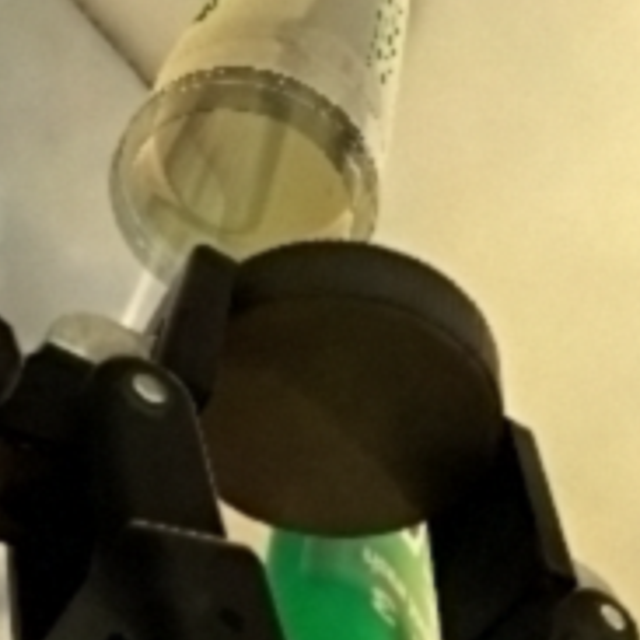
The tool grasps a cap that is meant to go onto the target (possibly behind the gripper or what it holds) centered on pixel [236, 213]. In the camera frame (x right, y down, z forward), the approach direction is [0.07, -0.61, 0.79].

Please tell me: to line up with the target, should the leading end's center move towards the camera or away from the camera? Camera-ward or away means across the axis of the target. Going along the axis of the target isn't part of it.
Towards

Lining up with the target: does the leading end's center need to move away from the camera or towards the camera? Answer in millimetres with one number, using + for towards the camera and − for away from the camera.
12

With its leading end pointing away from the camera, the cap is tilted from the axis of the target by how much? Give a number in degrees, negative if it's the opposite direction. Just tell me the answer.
5.2

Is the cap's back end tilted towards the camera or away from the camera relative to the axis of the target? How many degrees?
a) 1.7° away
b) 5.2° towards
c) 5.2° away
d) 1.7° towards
b
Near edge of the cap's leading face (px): [378, 243]
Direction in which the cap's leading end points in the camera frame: [0.01, -0.55, 0.83]
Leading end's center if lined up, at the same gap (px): [210, 286]
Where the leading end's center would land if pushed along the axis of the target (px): [350, 298]
